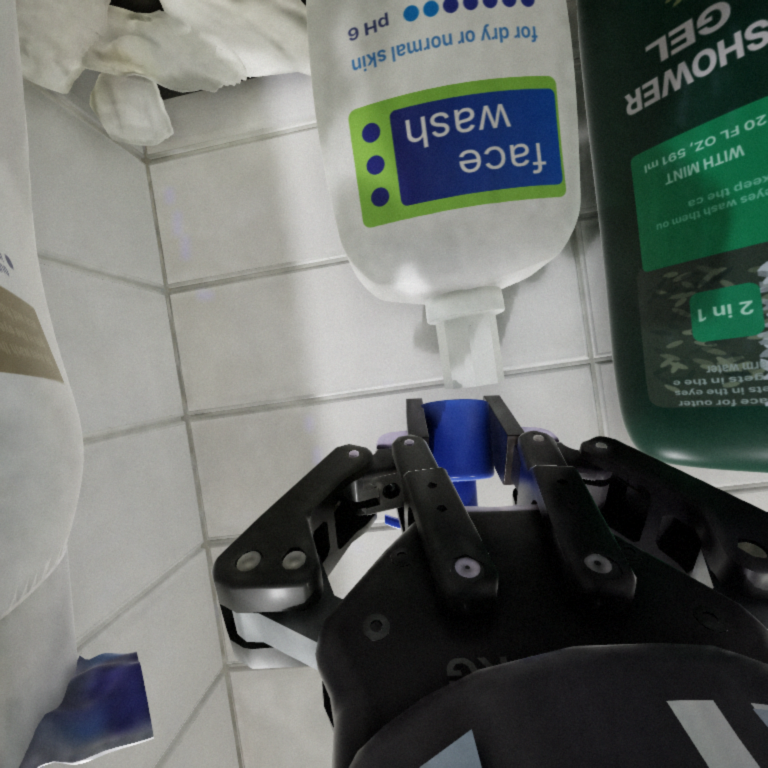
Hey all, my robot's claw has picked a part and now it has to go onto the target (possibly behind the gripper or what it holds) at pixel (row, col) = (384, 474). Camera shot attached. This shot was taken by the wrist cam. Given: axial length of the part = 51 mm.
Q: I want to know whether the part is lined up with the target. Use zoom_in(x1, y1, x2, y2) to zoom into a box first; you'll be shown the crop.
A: zoom_in(350, 350, 520, 520)
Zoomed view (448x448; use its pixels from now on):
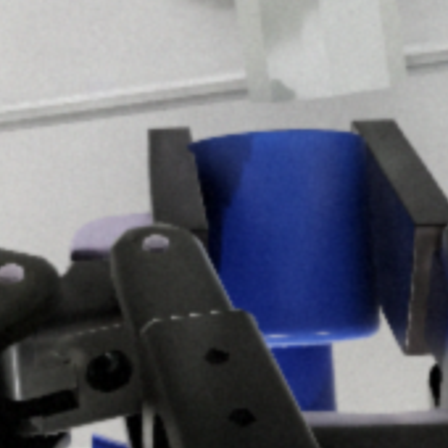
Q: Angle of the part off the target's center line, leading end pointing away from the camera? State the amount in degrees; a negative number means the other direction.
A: 14
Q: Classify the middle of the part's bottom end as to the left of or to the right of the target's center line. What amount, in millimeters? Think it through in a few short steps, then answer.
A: Leading end at [272, 144], target at [328, 92]
Gap along the axis ≈ 7.3 mm
Pushed straight on, it lands at [265, 100]
Its miss has a component of 62.7 px to the left
Scale that way ≈ 6.24 px/mm
Offset = 62.7 / 6.24 = 10.0 mm
Answer: 10.0 mm left
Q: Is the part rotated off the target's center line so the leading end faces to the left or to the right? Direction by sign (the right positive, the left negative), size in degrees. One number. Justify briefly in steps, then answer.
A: Leading end at [272, 144]
30 mm back along its center line: [285, 331]
If it were straight, that would be at [297, 323]
The difference has a component of 11.4 px to the left
At about 6.26 px/mm, that's 11.4 / 6.26 = 1.8 mm
Its tail end leans asin(1.8 / 30) = 3° that way, so its leading end points to the right
Answer: 3
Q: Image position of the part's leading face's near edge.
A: [268, 129]
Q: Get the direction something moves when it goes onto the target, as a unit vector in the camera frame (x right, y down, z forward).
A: [-0.14, -0.99, -0.02]
